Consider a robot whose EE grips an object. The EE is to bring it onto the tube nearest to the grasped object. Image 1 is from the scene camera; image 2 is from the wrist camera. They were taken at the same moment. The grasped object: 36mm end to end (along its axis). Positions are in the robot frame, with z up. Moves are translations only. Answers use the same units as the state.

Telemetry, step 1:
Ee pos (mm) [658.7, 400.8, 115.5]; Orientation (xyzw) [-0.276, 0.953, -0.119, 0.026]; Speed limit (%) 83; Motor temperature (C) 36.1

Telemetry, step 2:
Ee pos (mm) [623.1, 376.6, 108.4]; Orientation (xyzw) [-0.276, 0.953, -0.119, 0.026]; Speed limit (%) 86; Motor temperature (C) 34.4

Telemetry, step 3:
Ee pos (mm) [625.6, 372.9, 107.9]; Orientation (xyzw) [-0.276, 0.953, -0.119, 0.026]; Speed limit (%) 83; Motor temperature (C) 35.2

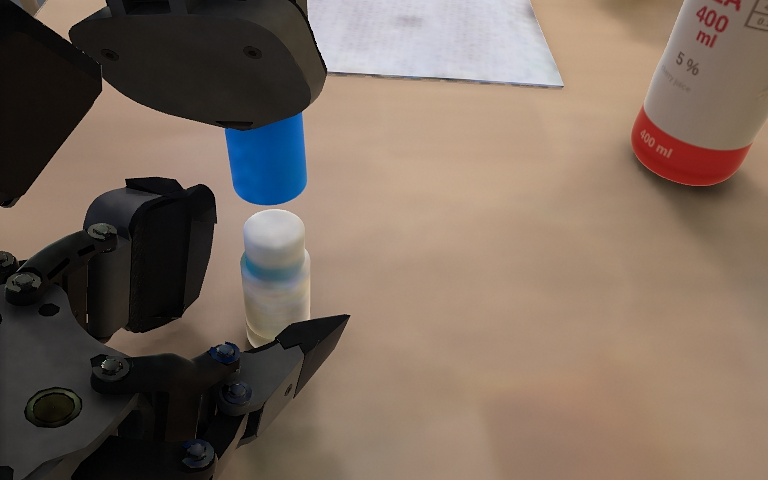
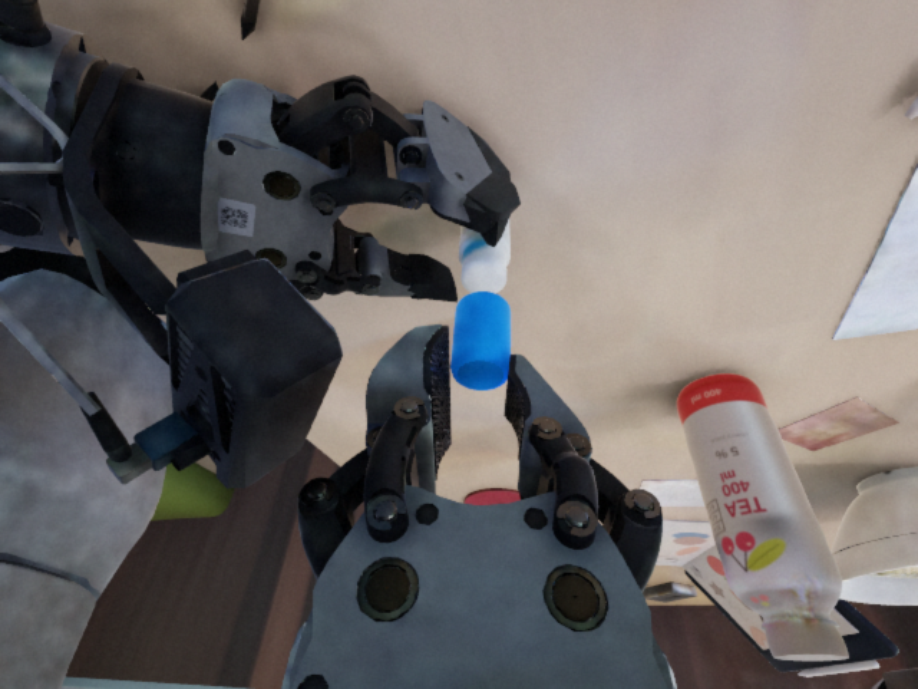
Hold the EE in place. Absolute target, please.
[625.6, 372.9, 107.9]
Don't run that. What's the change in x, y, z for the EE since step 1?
[-33.1, -27.9, -7.6]
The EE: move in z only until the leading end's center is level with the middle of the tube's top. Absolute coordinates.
[625.6, 372.9, 87.0]
